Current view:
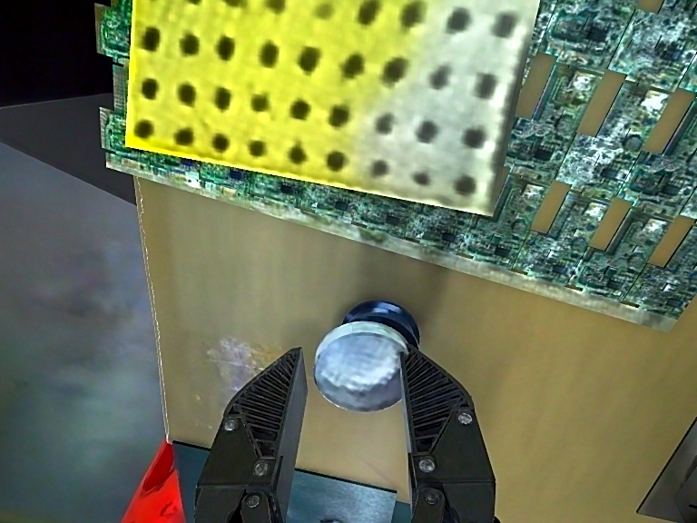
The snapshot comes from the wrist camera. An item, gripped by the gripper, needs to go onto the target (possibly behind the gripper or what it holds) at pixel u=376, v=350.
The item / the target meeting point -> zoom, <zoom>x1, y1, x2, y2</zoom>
<zoom>310, 260, 510, 460</zoom>
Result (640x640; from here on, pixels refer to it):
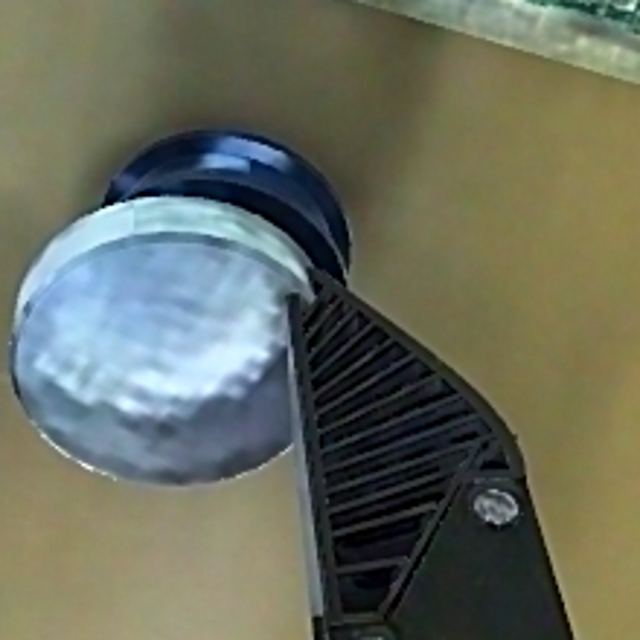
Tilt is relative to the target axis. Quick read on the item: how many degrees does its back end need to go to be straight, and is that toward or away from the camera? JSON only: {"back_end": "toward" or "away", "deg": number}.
{"back_end": "away", "deg": 2}
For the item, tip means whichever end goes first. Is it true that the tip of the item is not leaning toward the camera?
Yes
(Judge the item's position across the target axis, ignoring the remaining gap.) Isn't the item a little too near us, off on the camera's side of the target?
No
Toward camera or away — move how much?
1.0 mm toward the camera.
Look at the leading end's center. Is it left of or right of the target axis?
left
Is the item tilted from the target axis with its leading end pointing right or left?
left
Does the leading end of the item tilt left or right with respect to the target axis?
left
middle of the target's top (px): [213, 291]
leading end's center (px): [172, 326]
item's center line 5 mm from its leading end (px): [172, 349]
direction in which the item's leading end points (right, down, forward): [0.02, -0.44, 0.90]
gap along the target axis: 9.1 mm
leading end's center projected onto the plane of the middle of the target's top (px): [181, 288]
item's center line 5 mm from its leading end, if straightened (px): [166, 349]
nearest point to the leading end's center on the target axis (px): [205, 329]
